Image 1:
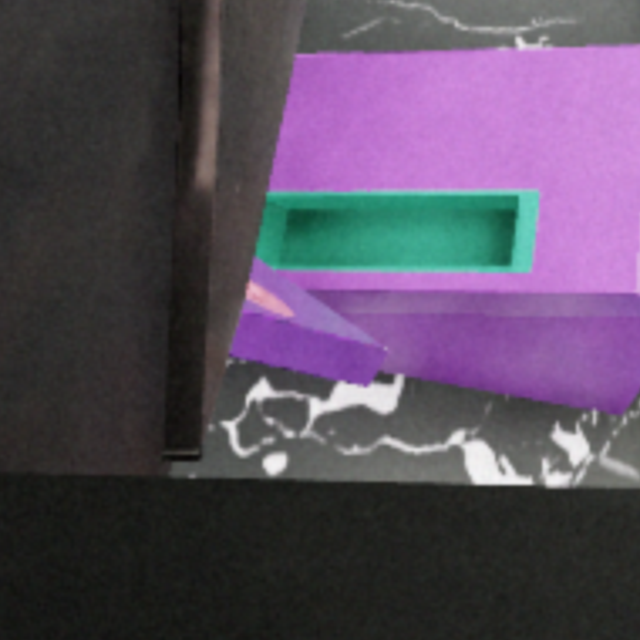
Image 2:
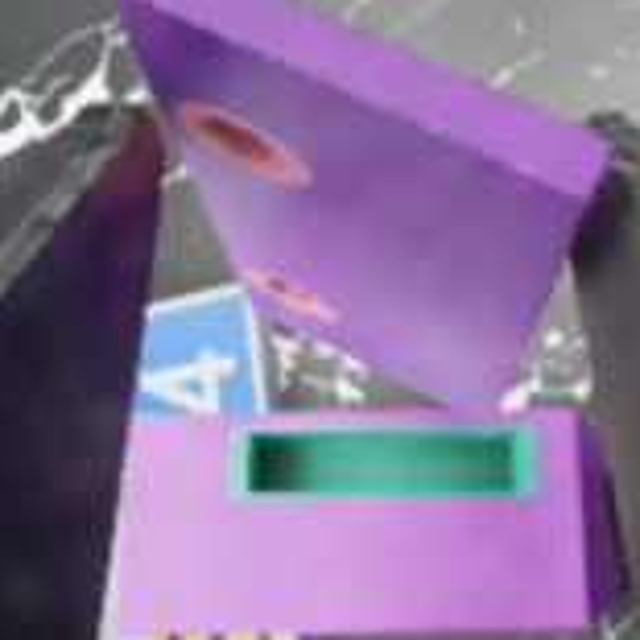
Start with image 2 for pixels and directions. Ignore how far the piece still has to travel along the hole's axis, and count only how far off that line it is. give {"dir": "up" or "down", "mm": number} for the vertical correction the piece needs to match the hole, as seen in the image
{"dir": "down", "mm": 15.0}
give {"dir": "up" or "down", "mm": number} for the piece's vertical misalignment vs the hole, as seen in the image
{"dir": "up", "mm": 15.0}
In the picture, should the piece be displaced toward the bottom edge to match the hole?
Yes
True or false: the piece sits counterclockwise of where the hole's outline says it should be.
False.
